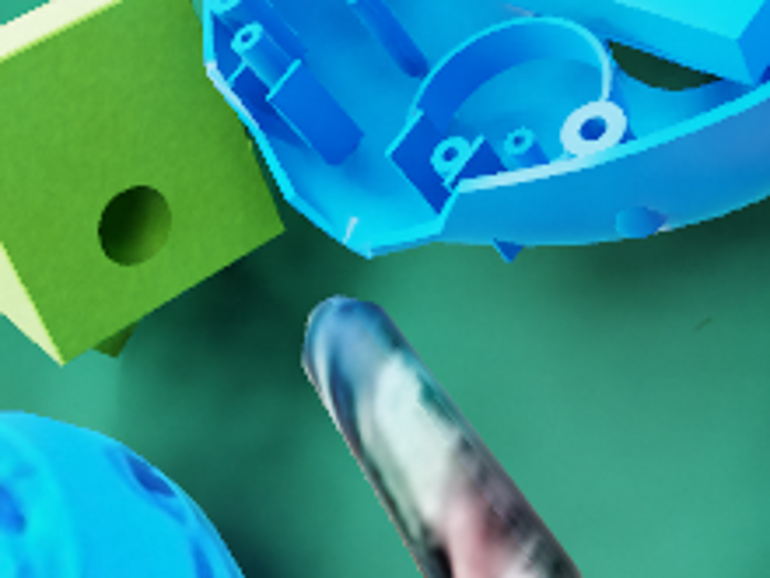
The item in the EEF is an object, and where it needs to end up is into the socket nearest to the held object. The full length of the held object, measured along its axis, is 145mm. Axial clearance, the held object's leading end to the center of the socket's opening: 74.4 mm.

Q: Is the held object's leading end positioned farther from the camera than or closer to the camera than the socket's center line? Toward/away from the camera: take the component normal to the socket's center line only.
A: Closer

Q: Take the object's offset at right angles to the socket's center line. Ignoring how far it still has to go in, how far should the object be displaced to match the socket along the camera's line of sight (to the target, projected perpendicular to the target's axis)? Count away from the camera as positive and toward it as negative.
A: +2 mm
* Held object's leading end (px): [328, 315]
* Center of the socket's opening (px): [135, 225]
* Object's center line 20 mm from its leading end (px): [393, 412]
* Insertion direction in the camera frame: [-0.52, -0.26, 0.81]
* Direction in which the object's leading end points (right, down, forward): [-0.38, -0.58, 0.72]
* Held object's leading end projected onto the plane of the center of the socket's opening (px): [122, 225]
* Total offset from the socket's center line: 3 mm
